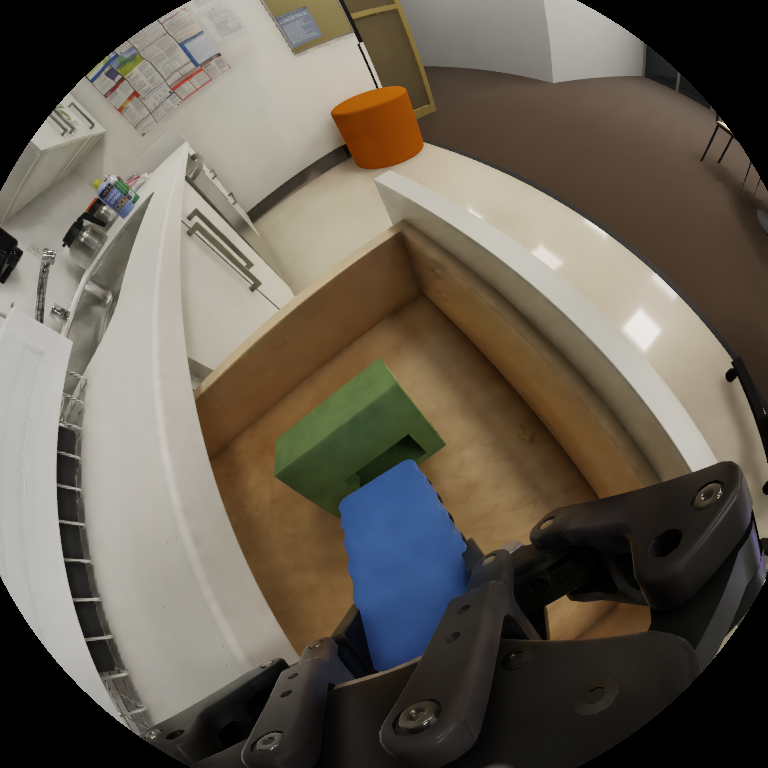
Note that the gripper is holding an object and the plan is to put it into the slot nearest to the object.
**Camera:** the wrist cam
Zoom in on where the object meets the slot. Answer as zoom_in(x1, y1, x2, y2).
zoom_in(210, 380, 530, 700)
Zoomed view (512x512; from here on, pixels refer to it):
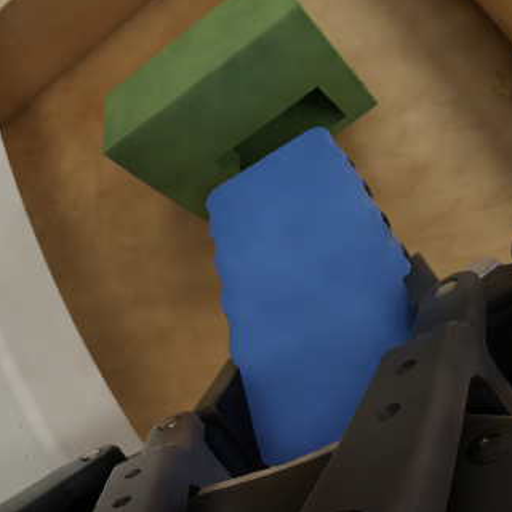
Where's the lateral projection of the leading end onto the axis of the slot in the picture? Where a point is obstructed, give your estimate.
x=296, y=177
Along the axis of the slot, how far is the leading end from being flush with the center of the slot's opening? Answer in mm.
22.3 mm
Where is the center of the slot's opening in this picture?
x=280, y=139
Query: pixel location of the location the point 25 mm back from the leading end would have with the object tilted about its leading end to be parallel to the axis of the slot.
x=297, y=226
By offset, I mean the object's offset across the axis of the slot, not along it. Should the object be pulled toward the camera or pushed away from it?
pushed
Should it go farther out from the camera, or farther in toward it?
Farther out from the camera, 4.6 mm.
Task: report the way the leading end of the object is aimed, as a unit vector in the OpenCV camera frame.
[-0.21, -0.29, 0.93]
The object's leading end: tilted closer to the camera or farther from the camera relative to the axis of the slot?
farther
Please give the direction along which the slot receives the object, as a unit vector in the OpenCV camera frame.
[-0.26, -0.43, 0.86]
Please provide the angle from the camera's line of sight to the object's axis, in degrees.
40
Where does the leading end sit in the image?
x=277, y=175
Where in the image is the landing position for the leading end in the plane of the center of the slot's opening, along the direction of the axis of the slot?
x=263, y=137
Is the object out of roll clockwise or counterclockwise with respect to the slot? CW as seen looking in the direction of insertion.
clockwise
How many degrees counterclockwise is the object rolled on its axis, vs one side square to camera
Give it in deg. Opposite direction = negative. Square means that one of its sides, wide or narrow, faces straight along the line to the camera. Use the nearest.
17
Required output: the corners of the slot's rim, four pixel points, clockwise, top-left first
x=213, y=161, x=318, y=85, x=346, y=116, x=246, y=186
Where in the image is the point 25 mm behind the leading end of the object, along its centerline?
x=293, y=219
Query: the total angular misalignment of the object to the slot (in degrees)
10
